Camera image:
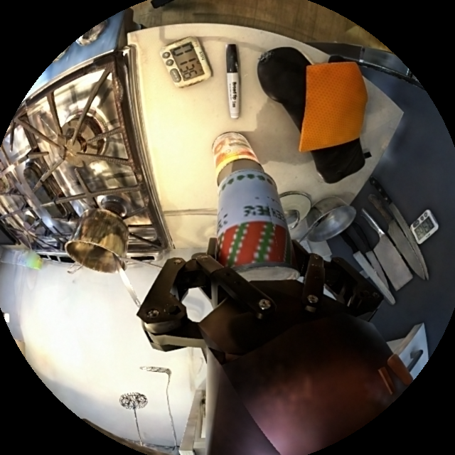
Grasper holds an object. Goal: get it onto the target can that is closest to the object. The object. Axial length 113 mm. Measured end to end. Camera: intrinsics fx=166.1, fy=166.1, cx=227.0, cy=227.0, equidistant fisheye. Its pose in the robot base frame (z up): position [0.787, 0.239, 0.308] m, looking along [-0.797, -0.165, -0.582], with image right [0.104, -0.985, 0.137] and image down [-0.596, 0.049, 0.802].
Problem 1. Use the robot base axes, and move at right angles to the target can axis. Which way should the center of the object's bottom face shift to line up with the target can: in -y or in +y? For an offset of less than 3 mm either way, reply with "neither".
-y
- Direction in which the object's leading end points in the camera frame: [0.00, -0.80, 0.60]
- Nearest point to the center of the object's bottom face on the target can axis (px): (248, 202)
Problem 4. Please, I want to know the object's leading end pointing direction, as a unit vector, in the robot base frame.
[0.00, -0.13, -0.99]
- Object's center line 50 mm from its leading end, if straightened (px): (257, 225)
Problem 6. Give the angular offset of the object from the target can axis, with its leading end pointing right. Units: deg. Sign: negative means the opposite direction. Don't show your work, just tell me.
7
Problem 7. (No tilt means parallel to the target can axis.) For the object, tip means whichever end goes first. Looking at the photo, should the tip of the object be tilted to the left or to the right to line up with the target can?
To the left.
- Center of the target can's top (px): (241, 179)
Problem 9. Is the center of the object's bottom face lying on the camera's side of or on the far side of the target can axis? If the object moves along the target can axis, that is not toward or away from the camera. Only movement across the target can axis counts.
Camera's side
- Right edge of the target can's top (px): (264, 172)
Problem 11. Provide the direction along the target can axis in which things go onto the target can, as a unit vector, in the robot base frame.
[0.00, 0.00, -1.00]
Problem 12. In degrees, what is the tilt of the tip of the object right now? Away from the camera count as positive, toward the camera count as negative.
+3°
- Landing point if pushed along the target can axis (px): (240, 171)
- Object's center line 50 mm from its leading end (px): (251, 224)
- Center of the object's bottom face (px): (247, 193)
